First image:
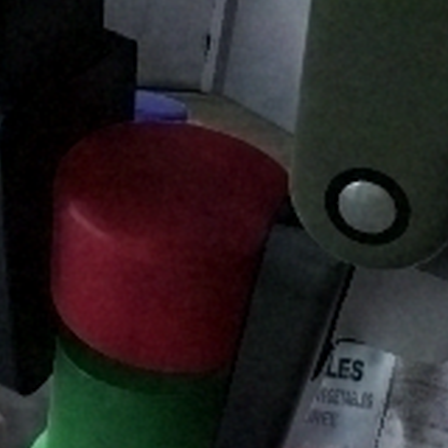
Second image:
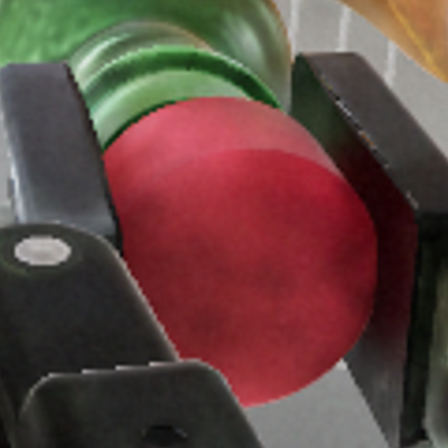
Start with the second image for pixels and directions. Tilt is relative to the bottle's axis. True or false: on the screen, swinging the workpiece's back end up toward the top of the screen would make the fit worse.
False
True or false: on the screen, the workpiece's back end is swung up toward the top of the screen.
False
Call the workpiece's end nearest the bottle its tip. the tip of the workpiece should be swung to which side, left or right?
right
